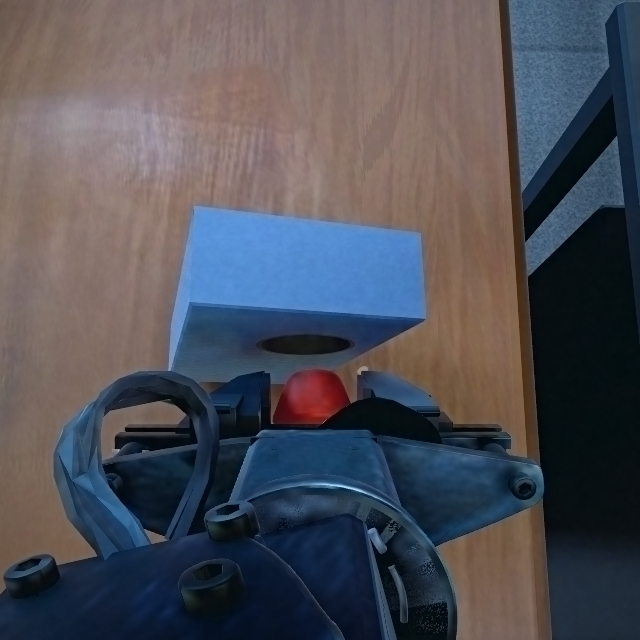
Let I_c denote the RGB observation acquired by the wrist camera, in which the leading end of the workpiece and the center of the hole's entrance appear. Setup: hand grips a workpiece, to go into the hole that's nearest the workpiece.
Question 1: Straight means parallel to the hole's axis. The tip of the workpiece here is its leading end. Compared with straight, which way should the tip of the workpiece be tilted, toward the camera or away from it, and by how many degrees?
Toward the camera, 5.0°
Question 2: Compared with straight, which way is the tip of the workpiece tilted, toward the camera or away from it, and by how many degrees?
Away from the camera, 5.0°
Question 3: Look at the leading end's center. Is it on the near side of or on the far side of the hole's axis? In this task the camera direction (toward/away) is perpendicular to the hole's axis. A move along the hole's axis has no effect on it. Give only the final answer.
far side
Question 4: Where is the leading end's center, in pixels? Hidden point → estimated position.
[314, 371]
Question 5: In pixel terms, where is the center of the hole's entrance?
[305, 345]
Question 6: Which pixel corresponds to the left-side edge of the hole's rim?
[260, 346]
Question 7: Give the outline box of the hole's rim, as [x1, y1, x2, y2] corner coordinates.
[260, 335, 350, 354]
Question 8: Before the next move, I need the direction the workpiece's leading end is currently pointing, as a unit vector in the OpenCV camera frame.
[-0.01, -0.94, 0.34]
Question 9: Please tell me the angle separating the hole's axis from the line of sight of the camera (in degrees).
77.7°
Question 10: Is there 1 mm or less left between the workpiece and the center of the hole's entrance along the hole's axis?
no
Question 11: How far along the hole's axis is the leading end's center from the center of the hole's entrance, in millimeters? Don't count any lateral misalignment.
6.9 mm
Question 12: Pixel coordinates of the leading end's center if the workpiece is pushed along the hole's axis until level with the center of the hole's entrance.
[313, 350]
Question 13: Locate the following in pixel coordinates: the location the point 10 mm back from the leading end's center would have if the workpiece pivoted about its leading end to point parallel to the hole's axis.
[314, 403]
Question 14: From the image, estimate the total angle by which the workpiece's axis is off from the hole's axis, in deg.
5.0°
